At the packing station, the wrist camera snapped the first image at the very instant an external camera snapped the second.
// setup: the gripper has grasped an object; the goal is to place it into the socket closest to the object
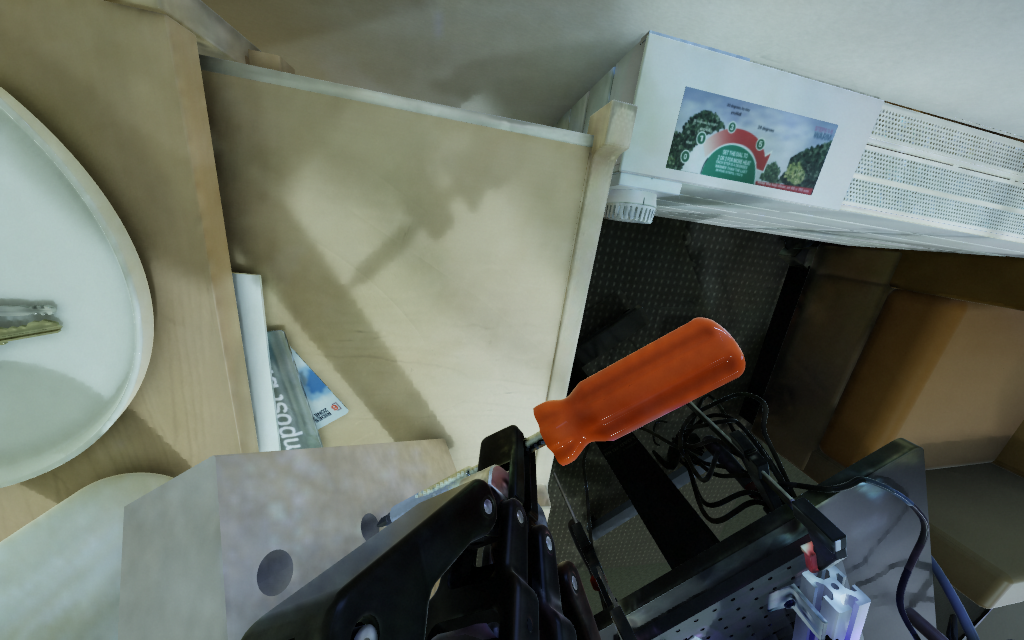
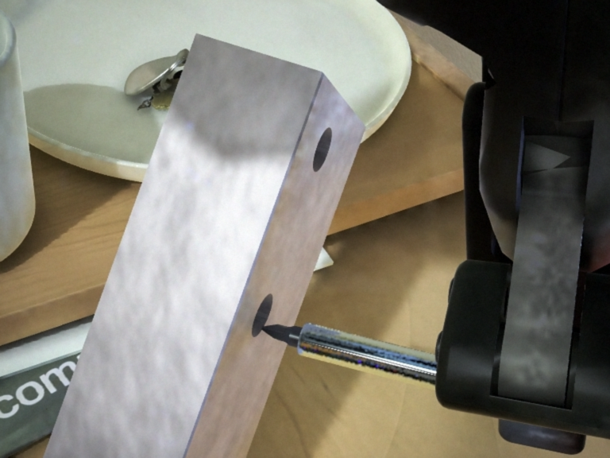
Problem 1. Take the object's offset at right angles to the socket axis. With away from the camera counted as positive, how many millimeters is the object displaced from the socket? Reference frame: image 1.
3.4 mm
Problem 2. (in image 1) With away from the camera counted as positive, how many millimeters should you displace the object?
-3.4 mm
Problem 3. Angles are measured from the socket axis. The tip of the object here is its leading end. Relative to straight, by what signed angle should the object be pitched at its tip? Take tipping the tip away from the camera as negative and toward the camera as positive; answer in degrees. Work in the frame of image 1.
+8°
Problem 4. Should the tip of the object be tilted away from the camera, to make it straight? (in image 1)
No
